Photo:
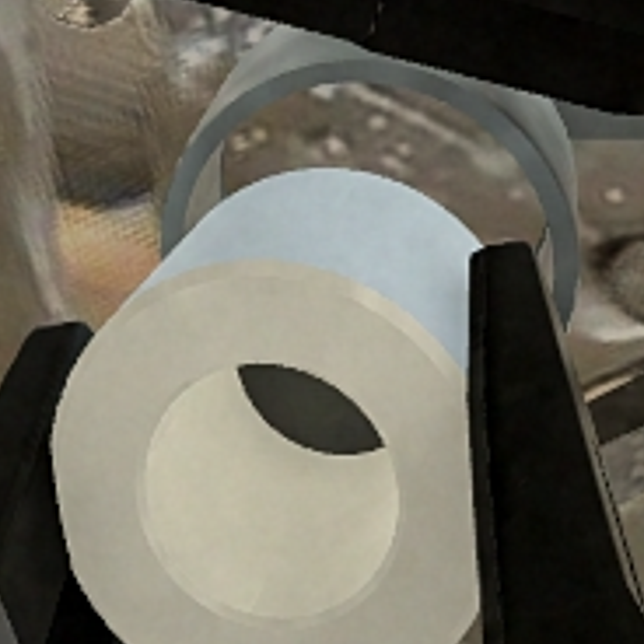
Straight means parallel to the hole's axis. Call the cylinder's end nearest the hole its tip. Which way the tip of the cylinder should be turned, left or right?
It should be turned to the left.

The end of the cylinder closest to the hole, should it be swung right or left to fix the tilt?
It should be swung left.

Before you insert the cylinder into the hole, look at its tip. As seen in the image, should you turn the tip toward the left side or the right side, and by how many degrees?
The left side, 4 degrees

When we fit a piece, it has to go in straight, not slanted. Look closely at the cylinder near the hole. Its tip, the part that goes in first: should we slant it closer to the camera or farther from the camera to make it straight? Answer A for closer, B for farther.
A

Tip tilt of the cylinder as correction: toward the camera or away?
As correction, the tip should be tilted 6° toward the camera.

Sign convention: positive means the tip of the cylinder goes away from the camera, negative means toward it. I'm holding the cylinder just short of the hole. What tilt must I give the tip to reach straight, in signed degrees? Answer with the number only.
-6

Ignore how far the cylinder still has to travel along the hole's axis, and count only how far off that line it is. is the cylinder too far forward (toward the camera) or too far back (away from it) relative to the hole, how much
too far back, 7 mm

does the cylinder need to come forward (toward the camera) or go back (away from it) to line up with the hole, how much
forward, 7 mm

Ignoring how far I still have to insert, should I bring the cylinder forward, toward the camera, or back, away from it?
I should bring it forward.
